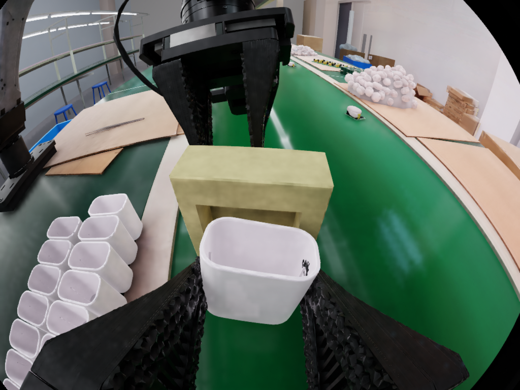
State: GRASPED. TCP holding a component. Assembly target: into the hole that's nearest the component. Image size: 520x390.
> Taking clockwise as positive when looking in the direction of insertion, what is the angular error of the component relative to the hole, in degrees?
8°
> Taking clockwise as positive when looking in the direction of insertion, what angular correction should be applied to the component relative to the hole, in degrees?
-8°
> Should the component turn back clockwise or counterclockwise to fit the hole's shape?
counterclockwise
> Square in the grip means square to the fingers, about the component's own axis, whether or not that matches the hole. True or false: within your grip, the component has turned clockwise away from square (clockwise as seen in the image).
True
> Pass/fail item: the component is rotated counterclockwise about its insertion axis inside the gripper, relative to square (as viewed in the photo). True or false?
False
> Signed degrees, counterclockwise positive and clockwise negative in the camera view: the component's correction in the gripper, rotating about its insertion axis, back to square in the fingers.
7°
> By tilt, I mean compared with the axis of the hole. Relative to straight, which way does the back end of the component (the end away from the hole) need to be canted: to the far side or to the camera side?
Far side
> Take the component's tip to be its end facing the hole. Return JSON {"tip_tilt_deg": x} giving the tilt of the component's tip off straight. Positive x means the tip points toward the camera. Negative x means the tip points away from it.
{"tip_tilt_deg": -9}
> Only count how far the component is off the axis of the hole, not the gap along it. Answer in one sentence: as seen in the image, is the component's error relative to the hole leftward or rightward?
Its error is rightward.
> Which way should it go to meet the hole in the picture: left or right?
Left
